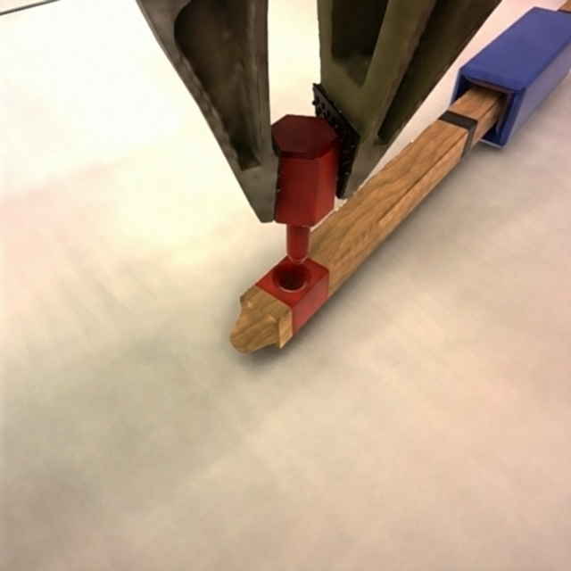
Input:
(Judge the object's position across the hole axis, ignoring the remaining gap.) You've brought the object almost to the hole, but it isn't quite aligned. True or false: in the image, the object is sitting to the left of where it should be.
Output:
False

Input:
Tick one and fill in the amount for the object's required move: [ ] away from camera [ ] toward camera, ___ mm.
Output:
Away from camera, 2.6 mm

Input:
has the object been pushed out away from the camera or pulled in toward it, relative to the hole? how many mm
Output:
pulled in toward the camera, 2.6 mm

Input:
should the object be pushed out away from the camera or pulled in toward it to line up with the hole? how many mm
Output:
pushed out away from the camera, 2.6 mm
